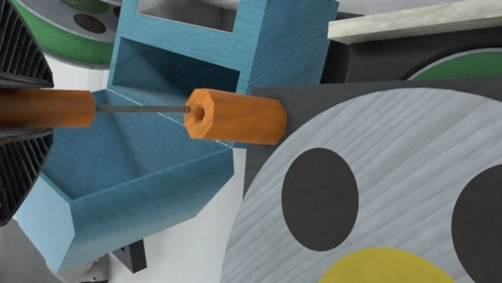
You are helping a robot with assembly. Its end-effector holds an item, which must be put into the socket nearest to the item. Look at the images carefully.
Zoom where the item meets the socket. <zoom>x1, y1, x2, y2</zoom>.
<zoom>130, 60, 230, 160</zoom>
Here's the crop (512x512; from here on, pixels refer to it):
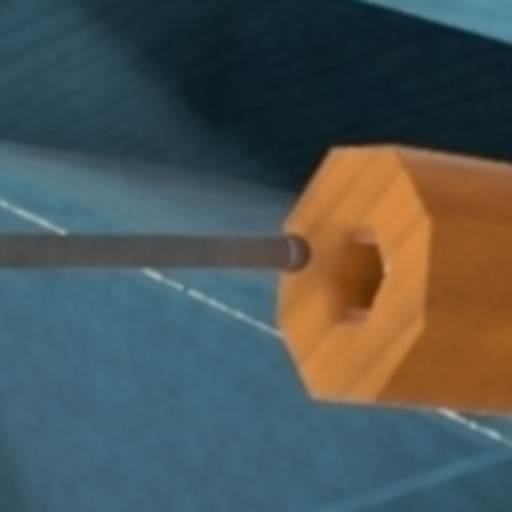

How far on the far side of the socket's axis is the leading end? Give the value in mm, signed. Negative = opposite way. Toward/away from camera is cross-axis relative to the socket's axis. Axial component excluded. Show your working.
Leading end at (307, 253), socket at (350, 274)
Gap along the axis ≈ 0.9 mm
Pushed straight in, it lands at (316, 254)
Its miss has a component of 35.6 px away from the camera
Scale that way ≈ 6.58 px/mm
Offset = 35.6 / 6.58 = 5.4 mm
Final answer: 5.4

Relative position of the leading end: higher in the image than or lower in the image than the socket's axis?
higher

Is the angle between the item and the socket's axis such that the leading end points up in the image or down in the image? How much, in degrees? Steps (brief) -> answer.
Leading end at (307, 253)
20 mm back along its center line: (109, 251)
If it were straight, that would be at (109, 228)
The difference has a component of 23.1 px down in the image
At about 12.05 px/mm, that's 23.1 / 12.05 = 1.9 mm
Its tail end leans asin(1.9 / 20) = 5° that way, so its leading end points up in the image
Final answer: up, 5°
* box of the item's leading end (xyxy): [296, 233, 319, 273]
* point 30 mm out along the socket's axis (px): (42, 236)
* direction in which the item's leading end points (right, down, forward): [0.75, -0.03, 0.66]
